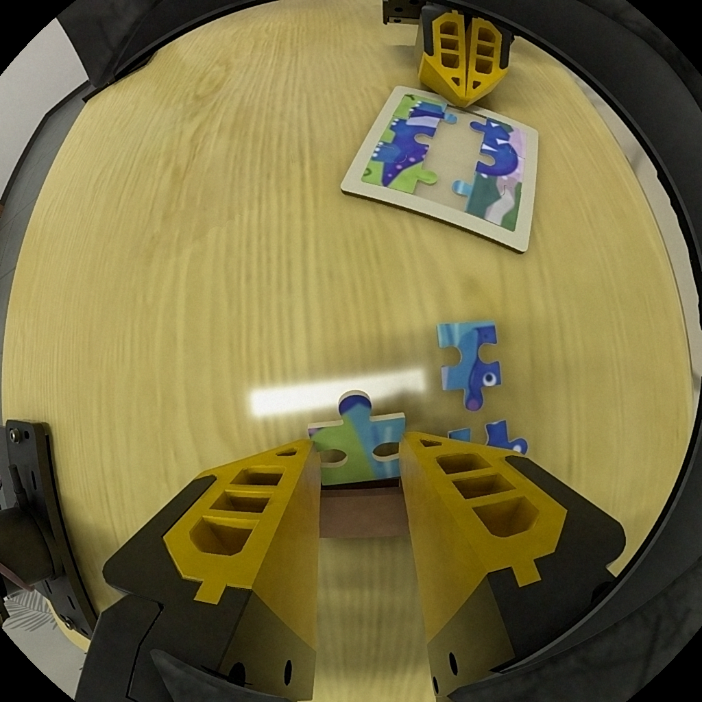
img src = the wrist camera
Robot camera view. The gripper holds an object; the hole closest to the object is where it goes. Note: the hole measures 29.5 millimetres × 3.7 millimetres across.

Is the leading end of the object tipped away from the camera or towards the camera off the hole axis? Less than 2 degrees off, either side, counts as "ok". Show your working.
If it were straight, the object would be seen about 40° from end-on
It's seen about 34° from end-on
Its tail end leans 40 - 34 = 6° towards the camera, so its leading end points away from the camera
=> away
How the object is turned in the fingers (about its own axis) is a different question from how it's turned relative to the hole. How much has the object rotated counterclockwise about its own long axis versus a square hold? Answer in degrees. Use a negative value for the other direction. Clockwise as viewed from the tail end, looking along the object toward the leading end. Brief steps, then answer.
Across its leading end, its midline runs from (322, 483) to (401, 473)
Square in the fingers, that would run from (322, 481) to (401, 475)
So it's rolled about 3° counterclockwise
=> 3
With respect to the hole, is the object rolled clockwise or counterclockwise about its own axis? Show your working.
Across its leading end, its midline runs from (322, 483) to (401, 473)
Matched to the hole, that would run from (322, 480) to (402, 476)
So it's rolled about 6° counterclockwise
=> counterclockwise
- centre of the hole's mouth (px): (358, 485)
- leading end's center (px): (362, 479)
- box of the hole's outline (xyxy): [316, 478, 399, 490]
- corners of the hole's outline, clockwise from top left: (317, 482), (399, 478), (399, 486), (316, 490)
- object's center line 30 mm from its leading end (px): (356, 418)
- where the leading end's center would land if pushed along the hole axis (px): (362, 484)
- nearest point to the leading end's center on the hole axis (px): (357, 479)
